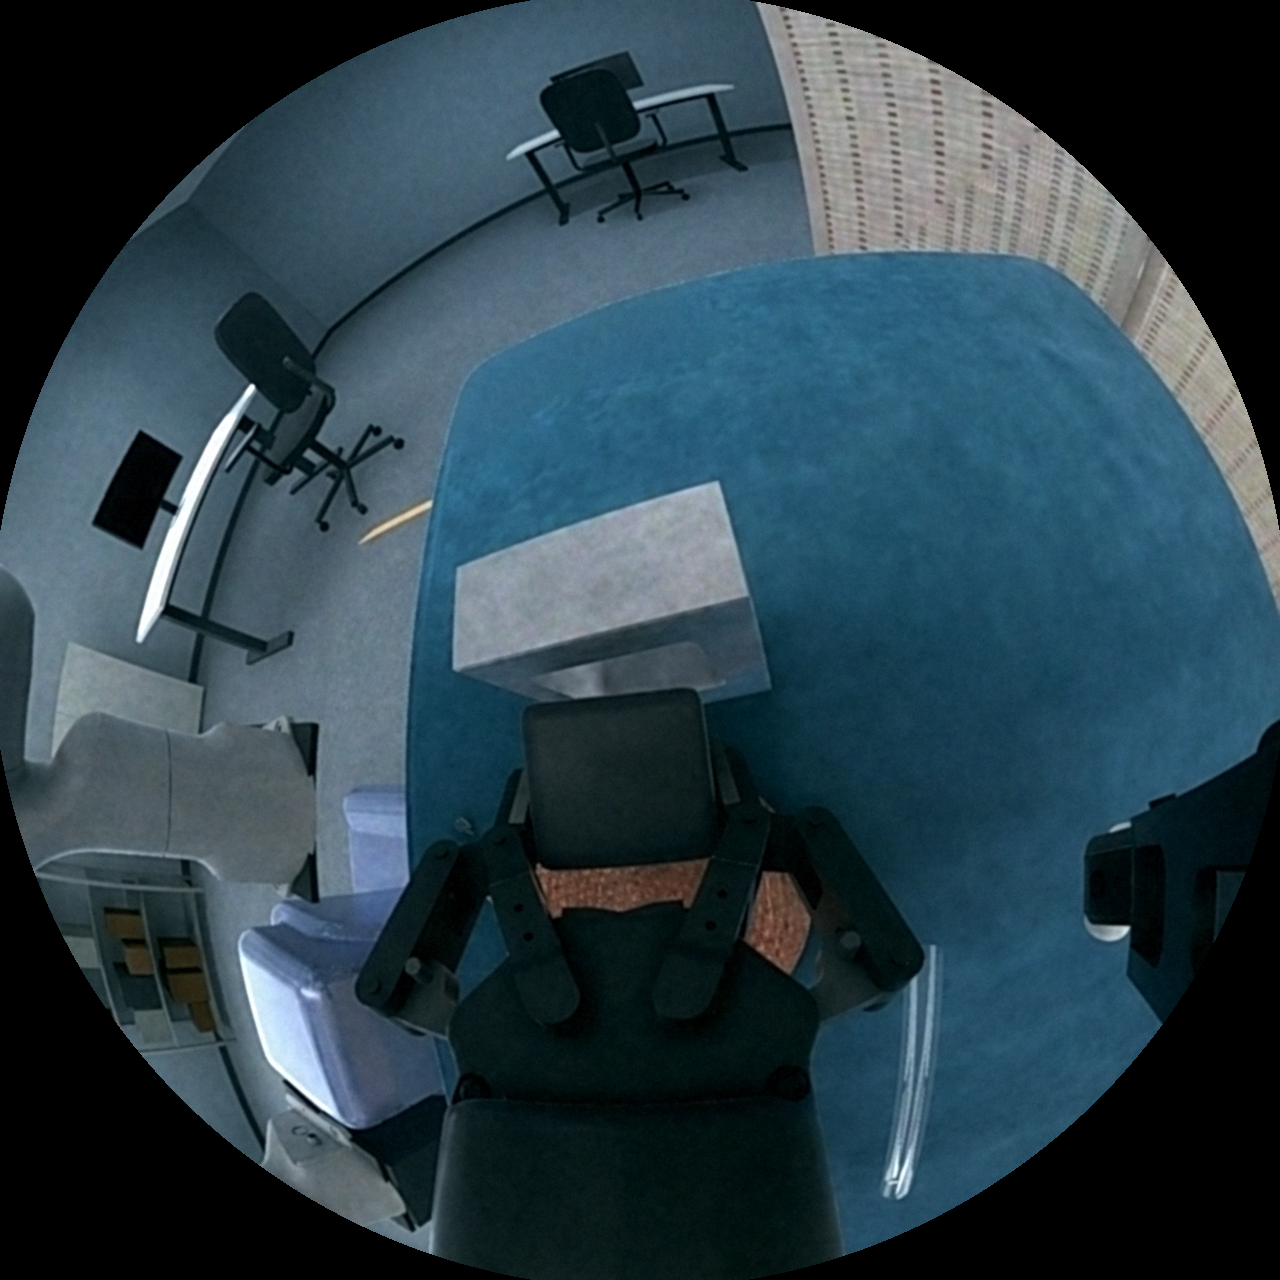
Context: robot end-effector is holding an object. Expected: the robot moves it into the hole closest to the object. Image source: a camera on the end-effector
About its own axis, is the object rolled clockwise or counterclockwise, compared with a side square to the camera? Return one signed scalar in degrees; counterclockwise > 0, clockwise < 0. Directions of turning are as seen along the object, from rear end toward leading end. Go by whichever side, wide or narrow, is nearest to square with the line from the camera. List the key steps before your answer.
Across its leading end, its midline runs from [546, 711] to [688, 692]
Square to the camera, that would run from [544, 710] to [688, 692]
So it's rolled about 5° counterclockwise
Final answer: 5

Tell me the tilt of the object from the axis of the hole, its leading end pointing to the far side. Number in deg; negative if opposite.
-6

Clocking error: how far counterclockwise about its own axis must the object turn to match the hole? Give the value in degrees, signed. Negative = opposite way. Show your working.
Across its leading end, its midline runs from [546, 711] to [688, 692]
Matched to the hole, that would run from [553, 712] to [687, 689]
So it's rolled about 16° clockwise
Final answer: 16

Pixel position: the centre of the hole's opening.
[638, 682]

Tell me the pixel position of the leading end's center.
[616, 702]

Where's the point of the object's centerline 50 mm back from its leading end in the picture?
[634, 834]

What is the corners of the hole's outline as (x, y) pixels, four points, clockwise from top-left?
[522, 678], [694, 639], [727, 684], [603, 709]

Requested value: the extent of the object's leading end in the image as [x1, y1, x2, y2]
[520, 678, 694, 717]

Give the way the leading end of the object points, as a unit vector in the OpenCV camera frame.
[-0.13, -0.96, 0.25]

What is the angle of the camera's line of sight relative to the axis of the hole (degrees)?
75°

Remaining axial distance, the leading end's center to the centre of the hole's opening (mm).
6.5 mm

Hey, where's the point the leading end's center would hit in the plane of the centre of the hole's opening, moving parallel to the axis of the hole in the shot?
[614, 685]

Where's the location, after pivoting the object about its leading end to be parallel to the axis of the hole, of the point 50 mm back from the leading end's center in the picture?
[632, 836]
